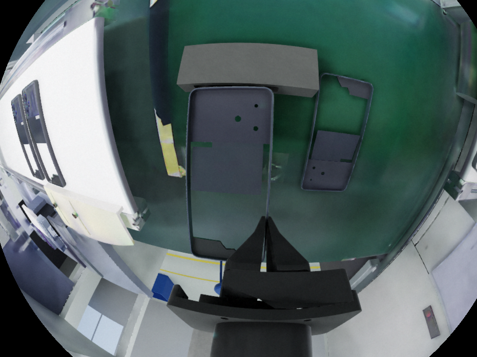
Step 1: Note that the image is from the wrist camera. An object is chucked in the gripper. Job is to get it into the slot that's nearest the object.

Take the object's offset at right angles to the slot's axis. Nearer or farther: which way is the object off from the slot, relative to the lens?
Nearer

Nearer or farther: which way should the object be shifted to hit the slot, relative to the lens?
Farther

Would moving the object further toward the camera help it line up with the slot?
No

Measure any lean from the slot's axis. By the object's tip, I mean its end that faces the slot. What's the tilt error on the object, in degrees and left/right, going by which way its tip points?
2° left

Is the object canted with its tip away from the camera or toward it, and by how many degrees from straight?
Tip toward the camera, 2°

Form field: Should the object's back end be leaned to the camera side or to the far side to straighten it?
The back end should be leaned 2° to the camera side.

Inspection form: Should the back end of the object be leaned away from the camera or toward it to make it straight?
The back end should be leaned 2° toward the camera.

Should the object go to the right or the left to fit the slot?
It should go to the right.

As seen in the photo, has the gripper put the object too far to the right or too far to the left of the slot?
It has put it too far to the left.

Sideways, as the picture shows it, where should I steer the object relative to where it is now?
Further right
